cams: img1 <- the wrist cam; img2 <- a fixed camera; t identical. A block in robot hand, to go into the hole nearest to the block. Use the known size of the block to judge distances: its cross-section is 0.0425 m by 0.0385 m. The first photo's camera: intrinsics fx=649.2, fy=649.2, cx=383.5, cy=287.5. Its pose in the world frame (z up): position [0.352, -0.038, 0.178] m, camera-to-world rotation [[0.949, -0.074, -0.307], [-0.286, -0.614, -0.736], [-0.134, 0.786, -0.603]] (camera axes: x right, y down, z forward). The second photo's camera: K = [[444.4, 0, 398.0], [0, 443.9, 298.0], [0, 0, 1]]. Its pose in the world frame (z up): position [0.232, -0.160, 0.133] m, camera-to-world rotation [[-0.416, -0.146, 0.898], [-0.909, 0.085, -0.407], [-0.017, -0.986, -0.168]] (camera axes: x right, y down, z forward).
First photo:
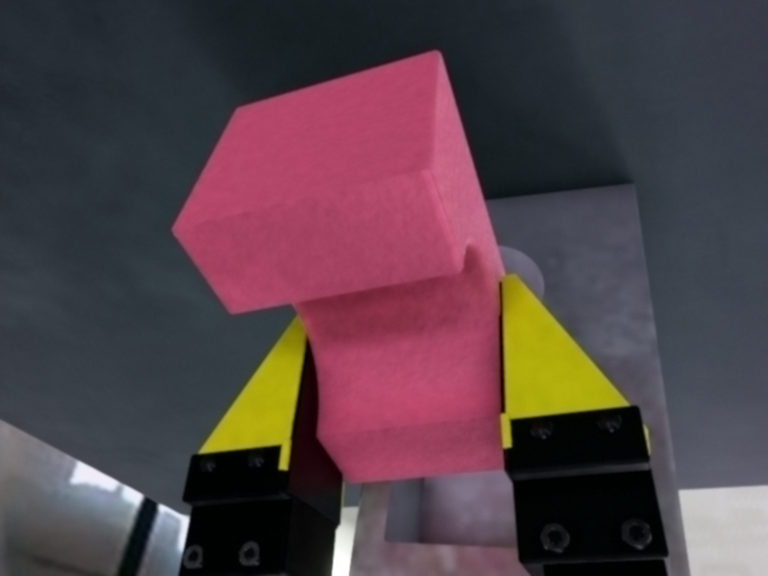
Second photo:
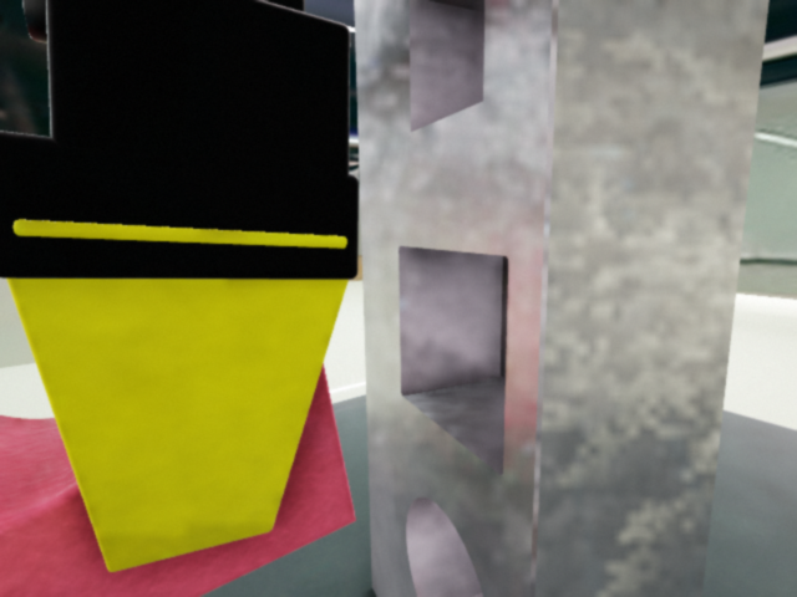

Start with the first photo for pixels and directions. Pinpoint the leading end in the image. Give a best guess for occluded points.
(439,404)
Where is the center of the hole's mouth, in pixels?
(471,469)
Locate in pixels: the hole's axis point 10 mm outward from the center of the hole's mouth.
(464,453)
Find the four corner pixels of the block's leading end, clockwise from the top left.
(367,356), (523,332), (532,467), (347,483)
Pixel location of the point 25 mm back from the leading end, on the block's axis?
(408,336)
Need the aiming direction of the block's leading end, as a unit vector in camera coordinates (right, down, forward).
[0.33, 0.70, 0.63]
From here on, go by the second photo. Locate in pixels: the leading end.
(297,377)
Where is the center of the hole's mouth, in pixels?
(442,342)
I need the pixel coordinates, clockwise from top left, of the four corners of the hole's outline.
(398,245), (508,256), (503,477), (401,394)
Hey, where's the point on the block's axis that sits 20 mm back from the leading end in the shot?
(185,412)
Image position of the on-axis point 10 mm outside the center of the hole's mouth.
(401,347)
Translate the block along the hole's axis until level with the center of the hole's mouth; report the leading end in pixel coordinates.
(445,354)
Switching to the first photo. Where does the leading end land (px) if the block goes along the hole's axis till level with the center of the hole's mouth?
(465,461)
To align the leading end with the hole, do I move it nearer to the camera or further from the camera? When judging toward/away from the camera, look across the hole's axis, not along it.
Nearer
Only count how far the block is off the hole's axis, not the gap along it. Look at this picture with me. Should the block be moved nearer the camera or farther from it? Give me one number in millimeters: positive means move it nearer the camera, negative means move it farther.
+2.8 mm
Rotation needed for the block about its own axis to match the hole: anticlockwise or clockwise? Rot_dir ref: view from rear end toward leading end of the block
Clockwise
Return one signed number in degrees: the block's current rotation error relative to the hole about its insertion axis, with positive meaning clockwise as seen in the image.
-5
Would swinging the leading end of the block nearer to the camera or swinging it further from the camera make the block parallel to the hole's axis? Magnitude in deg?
8 deg further
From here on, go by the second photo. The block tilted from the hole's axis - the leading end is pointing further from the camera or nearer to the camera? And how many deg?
1 deg further
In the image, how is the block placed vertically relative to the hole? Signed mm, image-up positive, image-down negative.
-2.8 mm
